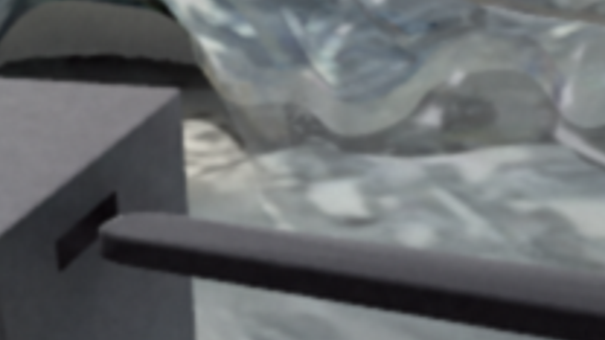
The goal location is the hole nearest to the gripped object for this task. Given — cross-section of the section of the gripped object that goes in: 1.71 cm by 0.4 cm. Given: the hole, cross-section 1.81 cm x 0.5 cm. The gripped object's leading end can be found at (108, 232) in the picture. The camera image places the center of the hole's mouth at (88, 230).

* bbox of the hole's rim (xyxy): [54, 189, 118, 274]
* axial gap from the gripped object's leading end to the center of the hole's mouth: 3.3 mm
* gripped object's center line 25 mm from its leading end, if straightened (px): (291, 263)
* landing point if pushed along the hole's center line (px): (87, 228)
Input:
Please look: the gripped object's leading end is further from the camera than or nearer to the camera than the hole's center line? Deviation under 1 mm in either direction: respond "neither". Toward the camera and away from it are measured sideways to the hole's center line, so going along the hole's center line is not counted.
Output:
neither
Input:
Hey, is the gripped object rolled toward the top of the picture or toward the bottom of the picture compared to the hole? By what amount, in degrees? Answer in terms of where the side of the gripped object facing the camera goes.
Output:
14 degrees up
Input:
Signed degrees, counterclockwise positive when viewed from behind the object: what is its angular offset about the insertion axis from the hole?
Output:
-14
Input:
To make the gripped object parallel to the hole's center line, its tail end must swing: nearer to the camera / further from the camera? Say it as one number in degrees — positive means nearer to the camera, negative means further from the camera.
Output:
5
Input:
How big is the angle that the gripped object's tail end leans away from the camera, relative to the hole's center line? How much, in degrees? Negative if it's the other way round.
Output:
5
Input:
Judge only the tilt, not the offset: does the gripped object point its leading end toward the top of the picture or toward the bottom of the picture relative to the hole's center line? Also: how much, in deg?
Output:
1 degree down
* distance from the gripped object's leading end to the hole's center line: 0.3 mm
